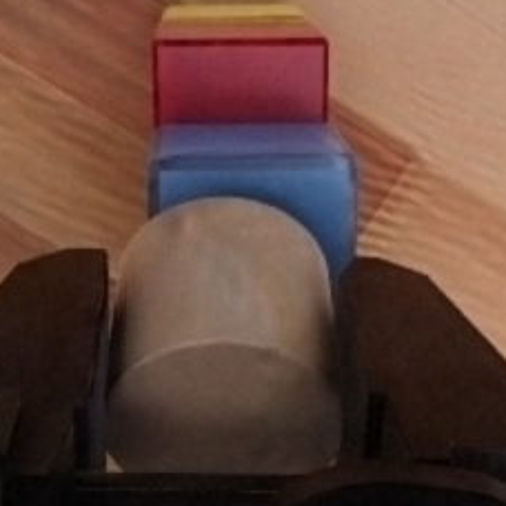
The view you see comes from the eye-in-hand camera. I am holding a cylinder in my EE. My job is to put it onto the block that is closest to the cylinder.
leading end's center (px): (223, 280)
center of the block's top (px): (253, 256)
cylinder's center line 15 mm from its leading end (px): (222, 353)
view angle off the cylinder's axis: 39 degrees
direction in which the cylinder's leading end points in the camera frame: [-0.01, -0.59, 0.81]
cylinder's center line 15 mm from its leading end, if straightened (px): (225, 316)
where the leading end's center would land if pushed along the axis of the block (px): (222, 267)
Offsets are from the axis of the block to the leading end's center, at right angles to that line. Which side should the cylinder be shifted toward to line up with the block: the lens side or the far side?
the lens side
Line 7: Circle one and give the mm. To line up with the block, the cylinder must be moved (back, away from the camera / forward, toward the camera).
Forward, toward the camera, 1 mm
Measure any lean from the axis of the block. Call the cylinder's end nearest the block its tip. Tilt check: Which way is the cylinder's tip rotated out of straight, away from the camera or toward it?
The tip is rotated 21° toward the camera.
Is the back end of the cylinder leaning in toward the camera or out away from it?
away
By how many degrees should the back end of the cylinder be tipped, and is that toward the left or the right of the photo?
4°, toward the right.
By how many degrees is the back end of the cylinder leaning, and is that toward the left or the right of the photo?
4°, toward the left.
